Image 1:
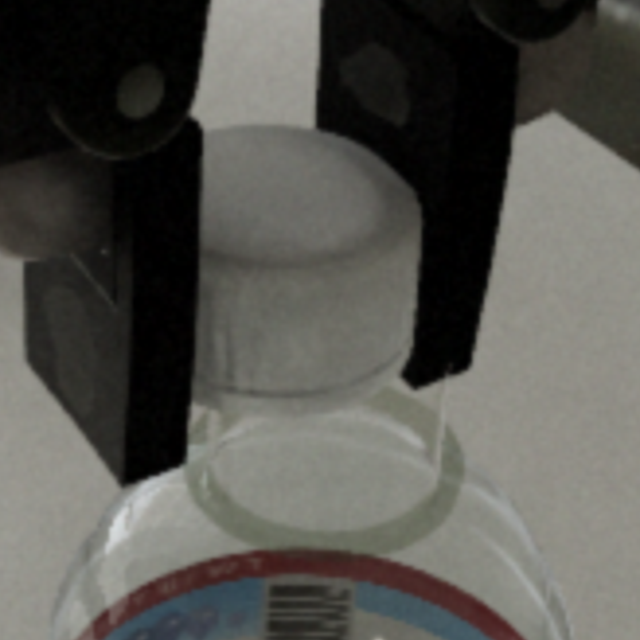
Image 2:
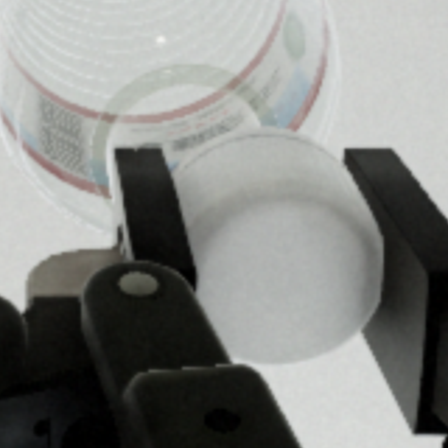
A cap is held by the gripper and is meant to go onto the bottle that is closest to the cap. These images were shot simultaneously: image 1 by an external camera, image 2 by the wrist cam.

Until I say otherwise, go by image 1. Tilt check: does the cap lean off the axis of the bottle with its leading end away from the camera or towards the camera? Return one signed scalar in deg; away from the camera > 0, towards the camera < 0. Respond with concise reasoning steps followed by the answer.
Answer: If it were straight, the cap would be seen about 56° from end-on
It's seen about 54° from end-on
Its back end leans 56 - 54 = 2° towards the camera, so its leading end points away from the camera
=> +2

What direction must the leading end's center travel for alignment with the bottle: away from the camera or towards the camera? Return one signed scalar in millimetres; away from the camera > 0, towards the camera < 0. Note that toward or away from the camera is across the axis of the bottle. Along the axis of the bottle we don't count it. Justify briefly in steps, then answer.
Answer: Image 1: leading end at (266, 324), bottle at (324, 455)
Image 2: leading end at (257, 220), bottle at (186, 156)
Let g be the gap along the axis, d the offset away from image 1's camera, and s the offset to the right in image 1
s ≈ -6.3 mm
In image 1 it looks 12.1 mm out along the axis: 0.79 g + 0.62 d + 0.01 s = 12.1
In image 2 it looks 7.0 mm across the axis (right is positive): -0.76 d - 0.65 s = 7.0
Solving: g = 18.4 mm, d = -3.8 mm
=> +3.8

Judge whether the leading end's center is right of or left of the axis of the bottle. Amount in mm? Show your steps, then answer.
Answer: Leading end at (266, 324), bottle at (324, 455)
Gap along the axis ≈ 18.6 mm
Pushed straight on, it lands at (263, 476)
Its miss has a component of 60.2 px left
Scale that way ≈ 9.6 px/mm
Offset = 60.2 / 9.6 = 6.3 mm
=> left, 6.3 mm

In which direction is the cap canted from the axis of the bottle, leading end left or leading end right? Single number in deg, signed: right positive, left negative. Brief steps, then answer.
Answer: Leading end at (266, 324)
10 mm back along its center line: (271, 237)
If it were straight, that would be at (267, 235)
The difference has a component of 3.8 px right
At about 10.66 px/mm, that's 3.8 / 10.66 = 0.4 mm
Its back end leans asin(0.4 / 10) = 2° that way, so its leading end points left
=> -2

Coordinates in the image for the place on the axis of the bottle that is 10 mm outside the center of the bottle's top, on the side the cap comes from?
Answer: (328, 376)

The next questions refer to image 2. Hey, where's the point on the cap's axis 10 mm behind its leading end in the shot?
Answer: (271, 258)

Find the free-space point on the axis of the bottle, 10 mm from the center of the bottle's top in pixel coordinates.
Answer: (195, 188)

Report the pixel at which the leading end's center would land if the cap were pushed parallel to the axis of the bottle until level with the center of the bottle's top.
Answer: (234, 157)
